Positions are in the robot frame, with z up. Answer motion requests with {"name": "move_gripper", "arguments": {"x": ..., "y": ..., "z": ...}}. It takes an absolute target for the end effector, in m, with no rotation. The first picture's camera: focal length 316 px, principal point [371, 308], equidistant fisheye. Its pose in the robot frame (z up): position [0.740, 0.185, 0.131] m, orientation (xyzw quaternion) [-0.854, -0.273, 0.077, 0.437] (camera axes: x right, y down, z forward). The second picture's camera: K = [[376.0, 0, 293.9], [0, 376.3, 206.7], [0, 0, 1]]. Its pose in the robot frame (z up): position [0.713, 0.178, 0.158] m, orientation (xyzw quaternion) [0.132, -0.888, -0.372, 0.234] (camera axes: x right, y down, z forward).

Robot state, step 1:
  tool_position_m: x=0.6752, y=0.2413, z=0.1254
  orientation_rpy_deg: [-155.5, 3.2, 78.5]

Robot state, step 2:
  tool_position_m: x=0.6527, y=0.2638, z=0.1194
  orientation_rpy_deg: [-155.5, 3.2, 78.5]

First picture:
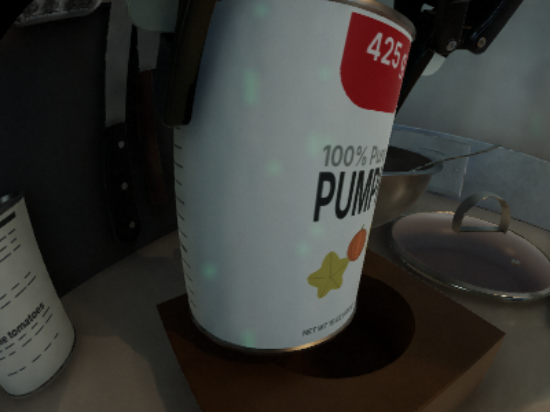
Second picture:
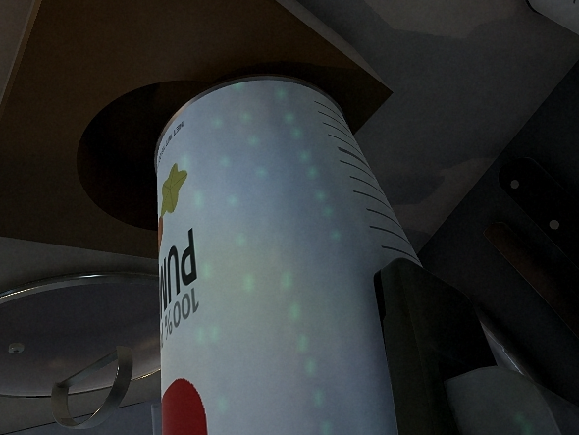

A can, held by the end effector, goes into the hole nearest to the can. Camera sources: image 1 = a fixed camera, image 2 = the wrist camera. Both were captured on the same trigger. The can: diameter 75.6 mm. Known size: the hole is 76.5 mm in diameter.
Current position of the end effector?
x=0.6527, y=0.2638, z=0.1194

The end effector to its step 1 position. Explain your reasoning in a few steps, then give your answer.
Now at x=0.6527, y=0.2638, z=0.1194
Move by x=0.0225, y=-0.0225, z=0.0060
x: 0.6527 + 0.0225 = 0.6752
y: 0.2638 - 0.0225 = 0.2413
z: 0.1194 + 0.0060 = 0.1254
Answer: {"name": "move_gripper", "arguments": {"x": 0.6752, "y": 0.2413, "z": 0.1254}}

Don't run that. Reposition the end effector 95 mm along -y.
{"name": "move_gripper", "arguments": {"x": 0.6527, "y": 0.1688, "z": 0.1194}}
